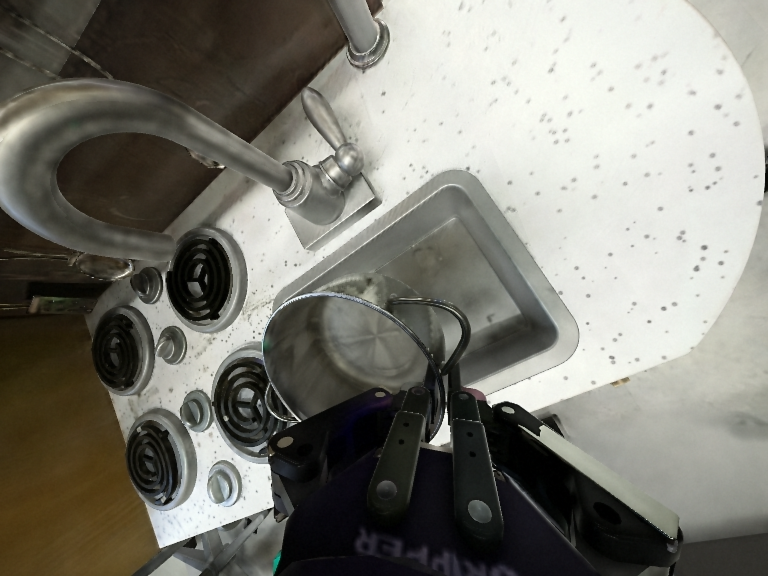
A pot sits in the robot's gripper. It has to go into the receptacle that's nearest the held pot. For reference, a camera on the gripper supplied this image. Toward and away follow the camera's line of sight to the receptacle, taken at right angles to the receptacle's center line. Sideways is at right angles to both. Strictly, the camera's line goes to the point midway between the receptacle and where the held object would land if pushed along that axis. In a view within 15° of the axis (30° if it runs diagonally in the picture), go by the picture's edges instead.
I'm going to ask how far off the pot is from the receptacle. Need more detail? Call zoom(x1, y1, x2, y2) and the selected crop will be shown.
zoom(220, 0, 690, 470)
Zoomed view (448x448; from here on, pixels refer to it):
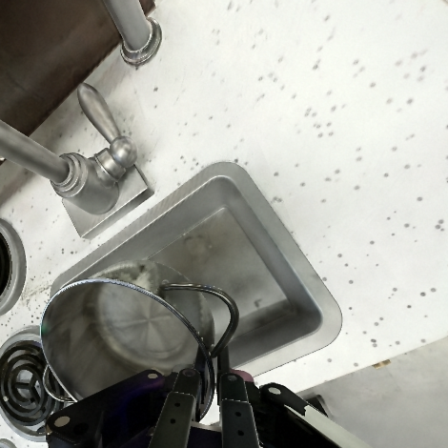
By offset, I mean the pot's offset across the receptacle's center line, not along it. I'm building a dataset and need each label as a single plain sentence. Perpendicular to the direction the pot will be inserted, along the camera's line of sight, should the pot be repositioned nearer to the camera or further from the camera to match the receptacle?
It should be repositioned nearer to the camera.
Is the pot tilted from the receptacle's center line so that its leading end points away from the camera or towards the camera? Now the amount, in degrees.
towards, 11 degrees
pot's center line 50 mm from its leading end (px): (125, 355)
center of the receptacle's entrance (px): (167, 305)
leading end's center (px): (149, 319)
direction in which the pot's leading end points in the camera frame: [0.33, -0.36, 0.87]
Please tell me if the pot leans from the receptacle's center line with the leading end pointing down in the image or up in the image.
up
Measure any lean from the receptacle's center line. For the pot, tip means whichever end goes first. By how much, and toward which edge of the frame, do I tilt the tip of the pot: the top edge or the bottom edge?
18° toward the bottom edge
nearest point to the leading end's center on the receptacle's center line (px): (157, 309)
